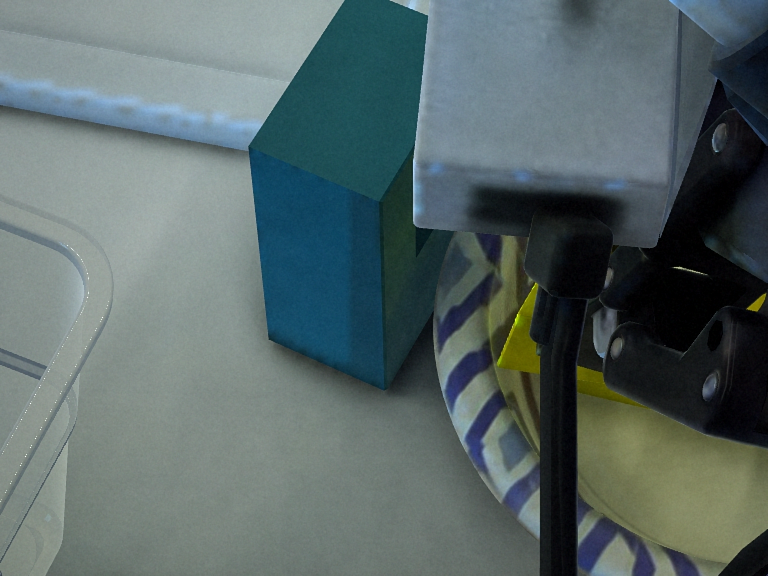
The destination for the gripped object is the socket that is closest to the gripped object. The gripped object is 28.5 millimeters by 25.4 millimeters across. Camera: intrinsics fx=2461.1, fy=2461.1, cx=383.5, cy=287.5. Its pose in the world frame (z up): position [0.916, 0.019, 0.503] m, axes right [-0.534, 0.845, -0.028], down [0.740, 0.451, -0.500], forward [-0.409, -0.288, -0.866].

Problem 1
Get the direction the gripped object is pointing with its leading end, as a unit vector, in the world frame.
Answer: [0.07, -0.98, 0.17]
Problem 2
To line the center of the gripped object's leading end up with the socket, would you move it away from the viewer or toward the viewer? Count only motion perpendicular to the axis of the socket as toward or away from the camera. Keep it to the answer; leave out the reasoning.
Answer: away
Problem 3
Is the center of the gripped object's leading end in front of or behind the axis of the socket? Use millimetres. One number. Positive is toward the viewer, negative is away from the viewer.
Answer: 13
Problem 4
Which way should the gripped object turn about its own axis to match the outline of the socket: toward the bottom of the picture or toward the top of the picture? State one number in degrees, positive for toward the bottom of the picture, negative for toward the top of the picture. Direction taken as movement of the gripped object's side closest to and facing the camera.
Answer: -1
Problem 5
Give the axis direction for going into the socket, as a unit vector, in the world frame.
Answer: [0.09, -1.00, 0.00]
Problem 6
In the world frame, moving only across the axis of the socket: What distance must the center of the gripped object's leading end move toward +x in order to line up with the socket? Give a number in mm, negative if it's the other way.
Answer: -22
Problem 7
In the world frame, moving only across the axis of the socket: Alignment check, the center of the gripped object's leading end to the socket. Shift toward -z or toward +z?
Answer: -z
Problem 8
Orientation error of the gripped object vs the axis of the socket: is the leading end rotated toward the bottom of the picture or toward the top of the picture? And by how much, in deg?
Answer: 6° up
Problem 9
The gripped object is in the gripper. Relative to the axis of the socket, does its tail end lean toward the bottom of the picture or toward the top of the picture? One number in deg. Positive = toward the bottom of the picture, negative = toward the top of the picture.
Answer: 6
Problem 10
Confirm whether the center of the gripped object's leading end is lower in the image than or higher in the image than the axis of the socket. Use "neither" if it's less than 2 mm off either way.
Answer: lower
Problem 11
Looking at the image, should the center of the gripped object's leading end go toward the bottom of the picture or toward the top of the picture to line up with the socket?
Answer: up
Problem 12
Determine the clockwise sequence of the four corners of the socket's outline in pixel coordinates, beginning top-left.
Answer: (470, 96), (467, 171), (415, 259), (415, 185)
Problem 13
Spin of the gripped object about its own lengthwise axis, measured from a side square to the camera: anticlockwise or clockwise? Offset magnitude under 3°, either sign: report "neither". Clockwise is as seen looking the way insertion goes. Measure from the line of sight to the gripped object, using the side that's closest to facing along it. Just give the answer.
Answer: clockwise
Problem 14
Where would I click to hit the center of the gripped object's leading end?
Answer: (531, 297)
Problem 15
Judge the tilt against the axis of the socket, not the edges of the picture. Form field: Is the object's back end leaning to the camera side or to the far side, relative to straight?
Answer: The back end leans 8° to the far side.
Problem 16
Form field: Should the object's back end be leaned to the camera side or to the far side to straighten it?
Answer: The back end should be leaned 8° to the camera side.
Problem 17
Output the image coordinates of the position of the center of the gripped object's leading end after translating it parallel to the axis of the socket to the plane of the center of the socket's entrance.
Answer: (400, 241)
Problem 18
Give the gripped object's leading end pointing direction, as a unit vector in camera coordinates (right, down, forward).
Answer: [-0.87, -0.48, 0.11]
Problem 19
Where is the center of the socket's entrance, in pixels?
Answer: (442, 178)
